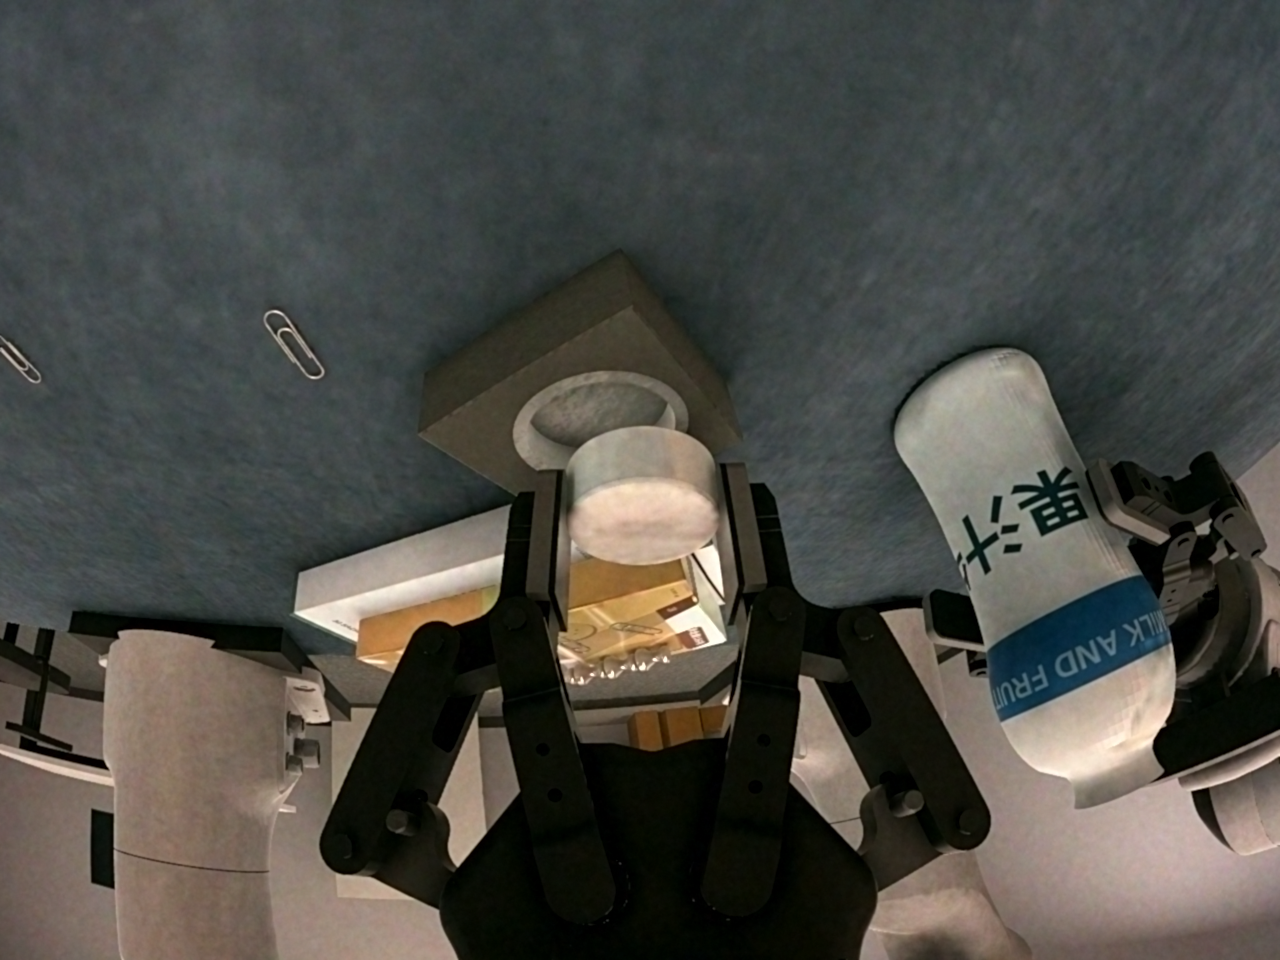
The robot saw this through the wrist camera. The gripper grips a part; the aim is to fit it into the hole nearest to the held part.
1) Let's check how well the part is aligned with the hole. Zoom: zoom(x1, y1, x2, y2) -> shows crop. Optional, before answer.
zoom(510, 310, 830, 630)
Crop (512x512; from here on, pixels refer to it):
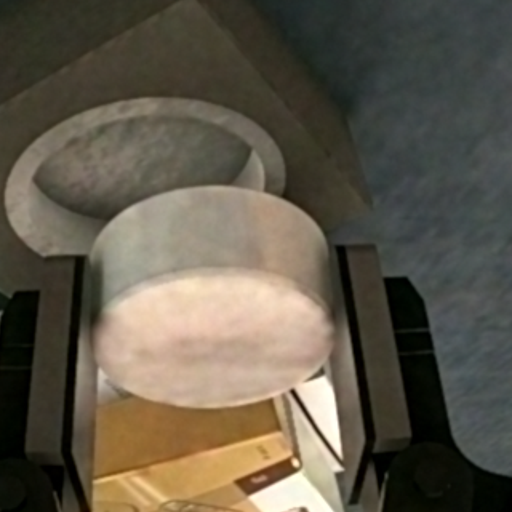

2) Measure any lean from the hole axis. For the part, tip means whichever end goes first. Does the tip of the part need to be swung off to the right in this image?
No.

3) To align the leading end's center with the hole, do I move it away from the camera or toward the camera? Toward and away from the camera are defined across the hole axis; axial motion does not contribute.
toward

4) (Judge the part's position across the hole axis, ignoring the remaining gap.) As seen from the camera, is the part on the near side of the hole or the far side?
far

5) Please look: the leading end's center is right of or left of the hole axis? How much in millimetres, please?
right, 9 mm

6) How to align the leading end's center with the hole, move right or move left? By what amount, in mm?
left, 9 mm

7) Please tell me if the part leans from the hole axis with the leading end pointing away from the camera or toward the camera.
away

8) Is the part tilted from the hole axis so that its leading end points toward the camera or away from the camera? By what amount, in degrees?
away, 4.3°
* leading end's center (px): [209, 265]
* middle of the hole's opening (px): [146, 196]
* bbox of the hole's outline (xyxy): [27, 114, 264, 264]
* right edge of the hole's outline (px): [264, 178]
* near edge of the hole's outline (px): [131, 116]
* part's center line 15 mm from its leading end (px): [213, 338]
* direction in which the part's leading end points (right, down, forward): [-0.04, -0.79, 0.61]
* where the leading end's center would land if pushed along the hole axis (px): [199, 205]
